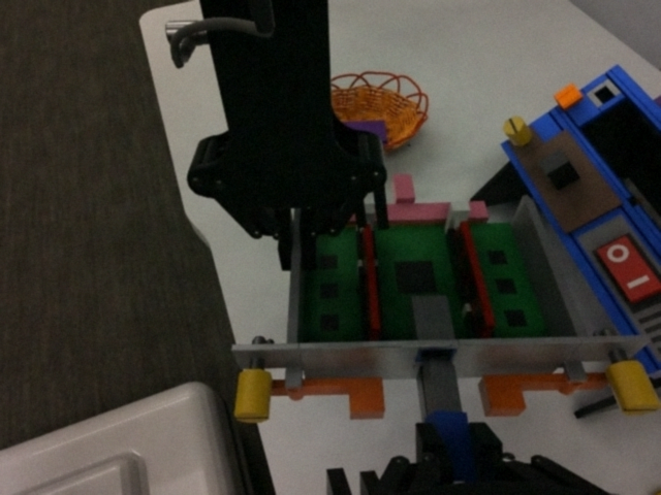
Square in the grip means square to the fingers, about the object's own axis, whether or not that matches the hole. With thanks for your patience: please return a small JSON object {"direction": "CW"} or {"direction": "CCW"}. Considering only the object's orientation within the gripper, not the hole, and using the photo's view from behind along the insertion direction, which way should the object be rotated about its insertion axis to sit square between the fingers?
{"direction": "CCW"}
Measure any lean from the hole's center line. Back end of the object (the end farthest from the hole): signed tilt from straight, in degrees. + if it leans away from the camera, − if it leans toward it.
2°
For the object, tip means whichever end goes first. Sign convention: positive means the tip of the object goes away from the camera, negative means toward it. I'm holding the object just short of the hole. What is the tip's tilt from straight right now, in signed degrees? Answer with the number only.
-2
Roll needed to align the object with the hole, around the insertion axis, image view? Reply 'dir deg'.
ccw 14
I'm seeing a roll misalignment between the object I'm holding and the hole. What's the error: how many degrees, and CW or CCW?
14° CW
